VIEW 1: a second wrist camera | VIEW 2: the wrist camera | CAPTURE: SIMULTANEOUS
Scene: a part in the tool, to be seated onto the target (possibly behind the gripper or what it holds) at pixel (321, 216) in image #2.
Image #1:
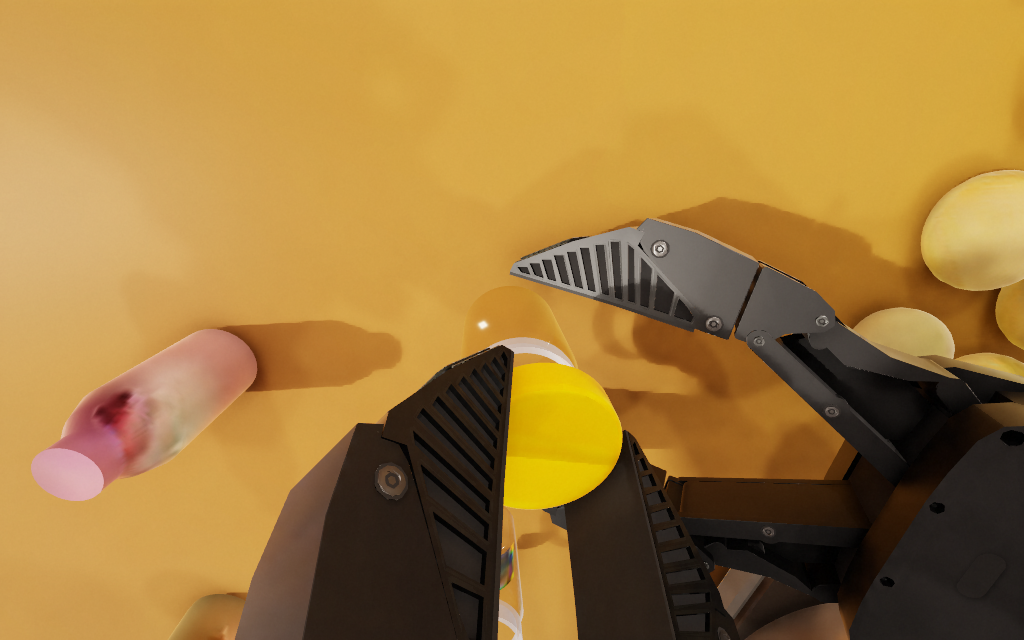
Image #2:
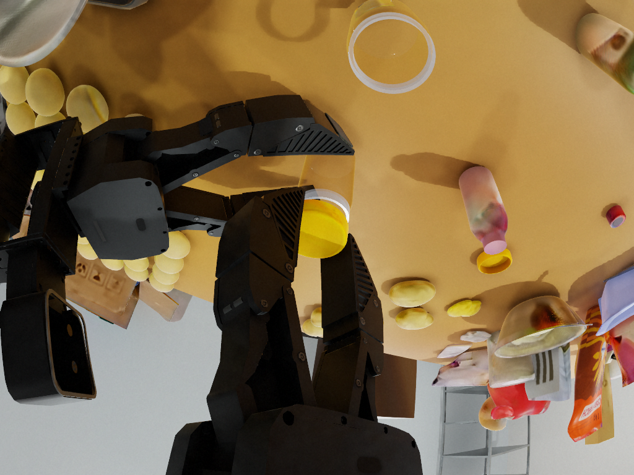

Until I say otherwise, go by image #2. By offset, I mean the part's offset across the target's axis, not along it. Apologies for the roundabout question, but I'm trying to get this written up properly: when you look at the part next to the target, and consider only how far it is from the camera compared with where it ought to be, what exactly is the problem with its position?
It's too close to the camera

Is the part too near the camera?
Yes

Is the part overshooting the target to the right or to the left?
left

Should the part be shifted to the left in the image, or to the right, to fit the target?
It should be shifted to the right.

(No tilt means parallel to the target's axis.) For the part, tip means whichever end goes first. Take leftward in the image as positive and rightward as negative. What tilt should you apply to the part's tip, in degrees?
2°

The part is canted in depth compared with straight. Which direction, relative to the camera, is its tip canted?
Away from the camera

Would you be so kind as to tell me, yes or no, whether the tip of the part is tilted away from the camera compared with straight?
Yes

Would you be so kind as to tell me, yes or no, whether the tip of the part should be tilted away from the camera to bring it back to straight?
No
